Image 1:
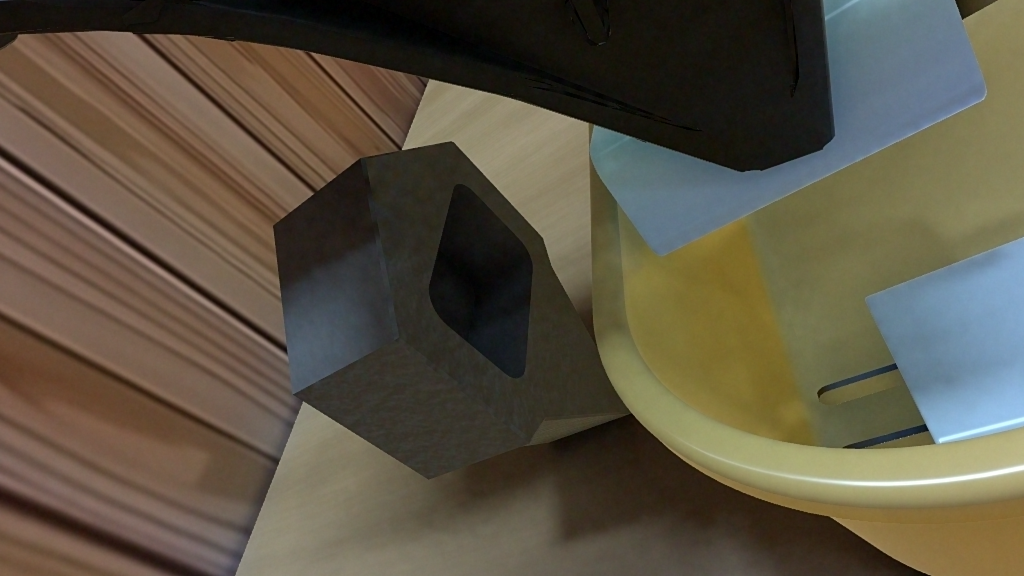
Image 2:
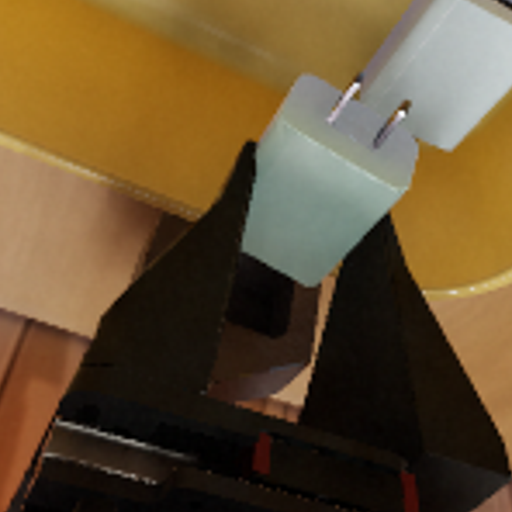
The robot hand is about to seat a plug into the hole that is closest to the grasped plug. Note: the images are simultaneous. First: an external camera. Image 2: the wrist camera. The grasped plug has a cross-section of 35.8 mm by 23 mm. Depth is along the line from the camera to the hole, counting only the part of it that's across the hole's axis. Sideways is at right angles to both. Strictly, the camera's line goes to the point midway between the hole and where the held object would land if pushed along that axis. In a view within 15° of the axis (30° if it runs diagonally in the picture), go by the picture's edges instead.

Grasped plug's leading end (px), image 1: (628, 168)
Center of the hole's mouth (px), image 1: (488, 275)
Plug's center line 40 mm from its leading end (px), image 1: (860, 33)
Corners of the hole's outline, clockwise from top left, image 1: (457, 174), (533, 254), (523, 389), (423, 305)
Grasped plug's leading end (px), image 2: (274, 234)
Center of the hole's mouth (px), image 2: (236, 285)
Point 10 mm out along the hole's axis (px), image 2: (247, 270)
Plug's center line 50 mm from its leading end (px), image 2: (358, 124)
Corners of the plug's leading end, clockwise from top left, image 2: (234, 178), (335, 236), (316, 292), (206, 231)
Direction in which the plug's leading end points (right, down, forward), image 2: [-0.44, 0.56, 0.70]
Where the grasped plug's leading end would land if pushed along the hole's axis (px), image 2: (228, 294)
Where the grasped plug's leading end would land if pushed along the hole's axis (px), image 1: (475, 256)
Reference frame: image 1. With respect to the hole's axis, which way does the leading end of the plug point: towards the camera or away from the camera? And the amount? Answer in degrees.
Away, 0.3 degrees
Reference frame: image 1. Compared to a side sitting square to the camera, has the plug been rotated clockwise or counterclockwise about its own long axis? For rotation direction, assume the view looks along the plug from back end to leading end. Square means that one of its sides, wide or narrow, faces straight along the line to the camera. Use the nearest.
Counterclockwise
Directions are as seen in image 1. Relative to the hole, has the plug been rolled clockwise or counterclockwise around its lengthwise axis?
Clockwise
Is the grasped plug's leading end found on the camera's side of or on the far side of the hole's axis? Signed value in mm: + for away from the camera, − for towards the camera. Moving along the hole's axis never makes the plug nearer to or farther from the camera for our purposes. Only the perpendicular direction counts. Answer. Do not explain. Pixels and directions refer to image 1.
-0.8
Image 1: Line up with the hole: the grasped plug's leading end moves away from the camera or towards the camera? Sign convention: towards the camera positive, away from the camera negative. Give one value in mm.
-0.8
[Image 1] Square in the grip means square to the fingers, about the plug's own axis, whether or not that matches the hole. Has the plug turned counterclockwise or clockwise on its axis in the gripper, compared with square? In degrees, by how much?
Clockwise, 11.0 degrees
